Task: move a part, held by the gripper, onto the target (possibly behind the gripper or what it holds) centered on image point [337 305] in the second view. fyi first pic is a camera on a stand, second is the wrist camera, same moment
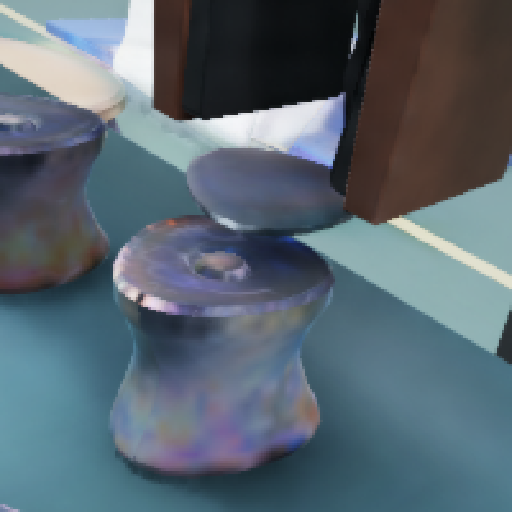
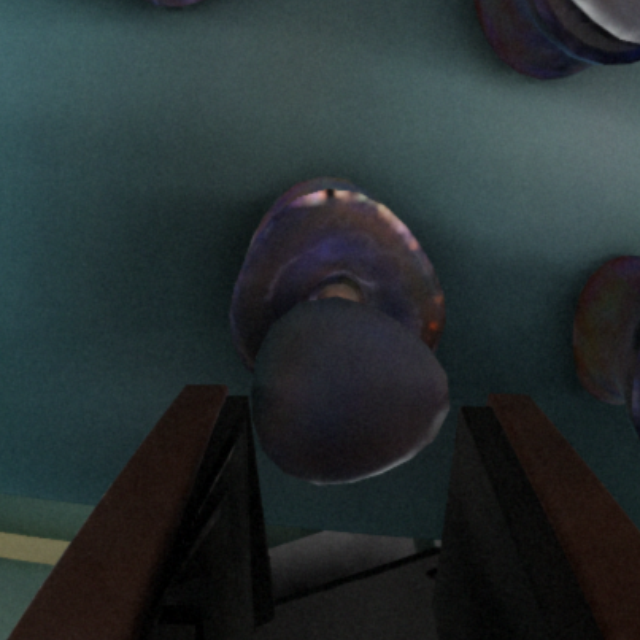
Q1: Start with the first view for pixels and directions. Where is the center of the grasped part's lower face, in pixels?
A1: (272, 194)
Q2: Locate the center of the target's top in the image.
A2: (222, 259)
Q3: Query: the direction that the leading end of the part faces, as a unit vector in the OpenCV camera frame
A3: [-0.22, 0.84, 0.50]
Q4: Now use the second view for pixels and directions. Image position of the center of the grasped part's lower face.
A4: (345, 394)
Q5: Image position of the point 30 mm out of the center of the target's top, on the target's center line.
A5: (364, 427)
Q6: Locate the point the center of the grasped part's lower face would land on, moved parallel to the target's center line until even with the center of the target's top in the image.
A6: (341, 374)
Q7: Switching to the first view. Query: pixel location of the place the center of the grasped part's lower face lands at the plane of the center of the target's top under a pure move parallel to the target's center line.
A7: (268, 239)
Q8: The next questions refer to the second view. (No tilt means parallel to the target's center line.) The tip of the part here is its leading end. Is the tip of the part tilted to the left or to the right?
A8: The tip is tilted to the right.
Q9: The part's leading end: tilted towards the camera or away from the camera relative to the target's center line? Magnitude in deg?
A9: 2 deg away
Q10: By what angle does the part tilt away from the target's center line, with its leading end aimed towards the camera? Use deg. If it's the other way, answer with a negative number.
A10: -2
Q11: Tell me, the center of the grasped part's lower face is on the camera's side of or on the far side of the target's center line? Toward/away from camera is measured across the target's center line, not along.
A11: far side
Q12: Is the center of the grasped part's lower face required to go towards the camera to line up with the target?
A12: yes
